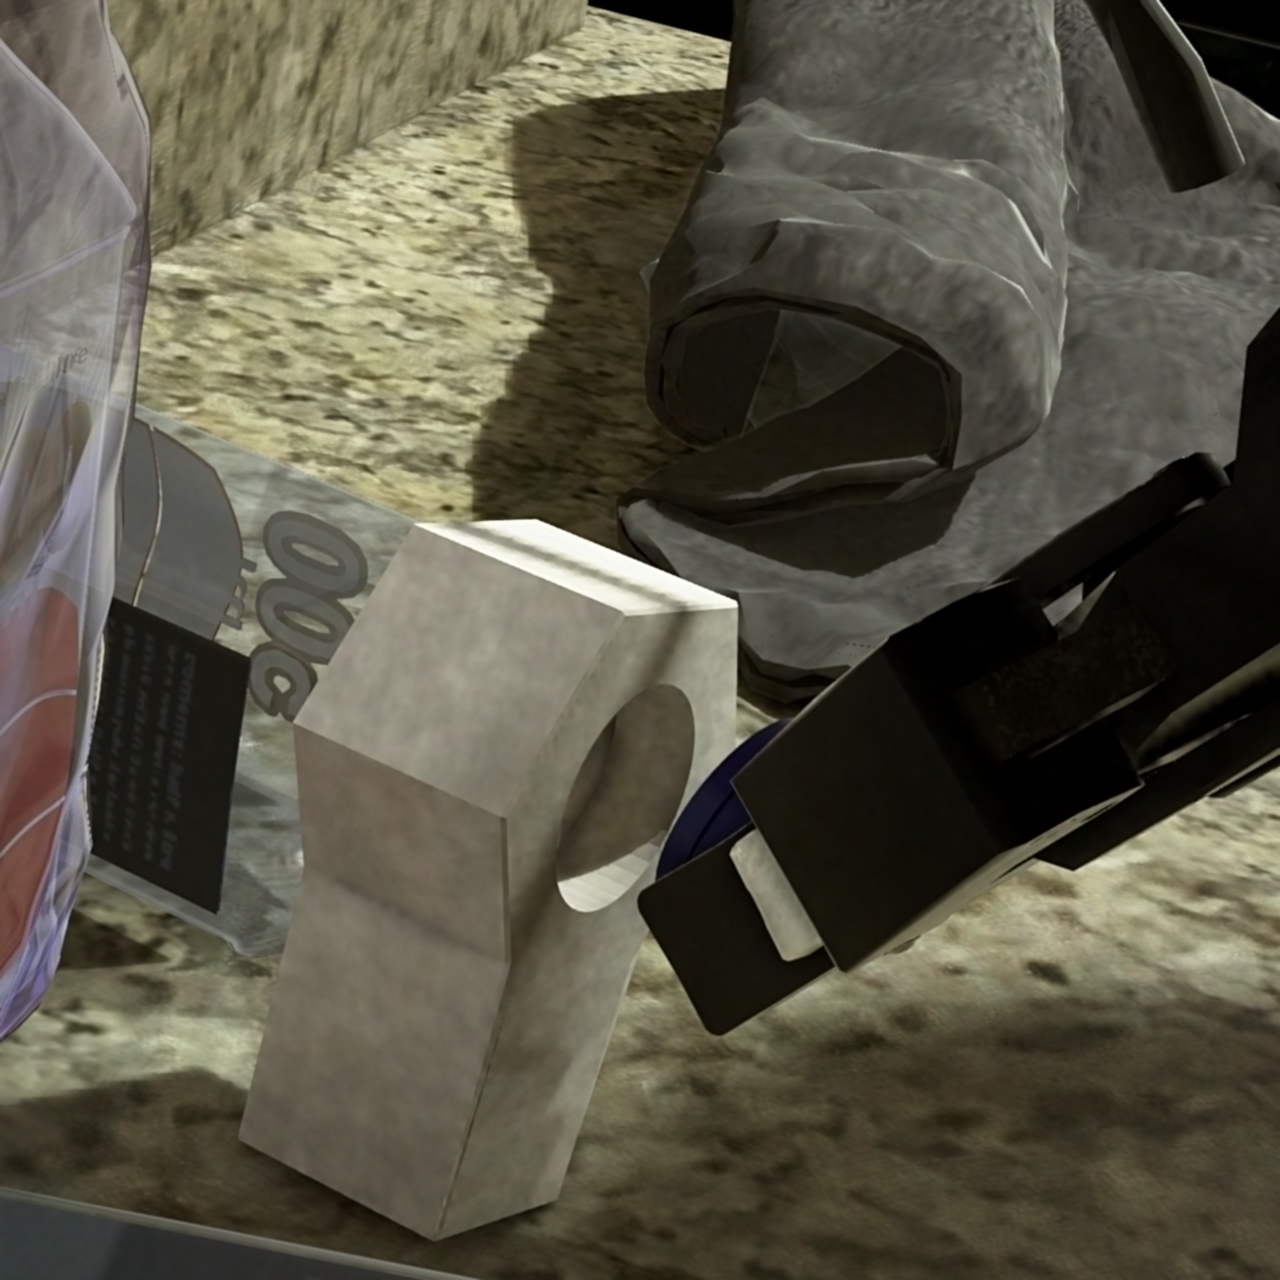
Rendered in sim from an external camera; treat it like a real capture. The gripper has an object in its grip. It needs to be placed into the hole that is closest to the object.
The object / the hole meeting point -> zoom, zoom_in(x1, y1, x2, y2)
zoom_in(360, 530, 890, 1060)
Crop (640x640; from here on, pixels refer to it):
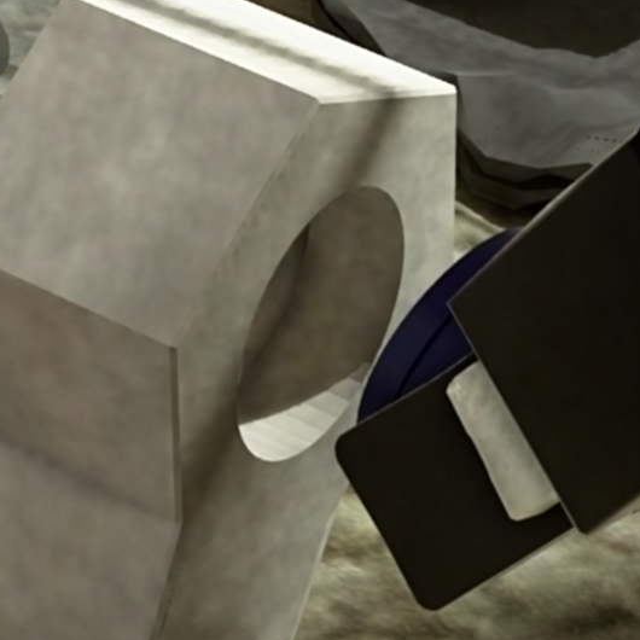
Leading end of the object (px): (453, 340)
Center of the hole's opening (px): (322, 323)
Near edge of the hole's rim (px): (261, 297)
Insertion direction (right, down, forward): [-0.82, -0.35, 0.45]
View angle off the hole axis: 64°
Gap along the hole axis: 13.0 mm
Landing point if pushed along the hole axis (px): (358, 299)
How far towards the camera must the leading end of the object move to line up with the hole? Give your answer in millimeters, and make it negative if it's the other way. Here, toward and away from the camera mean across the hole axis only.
6.1
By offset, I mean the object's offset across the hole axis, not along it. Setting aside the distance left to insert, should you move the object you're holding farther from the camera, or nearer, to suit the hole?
Nearer
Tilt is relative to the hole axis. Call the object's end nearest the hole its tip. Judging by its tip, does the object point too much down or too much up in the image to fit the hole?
up
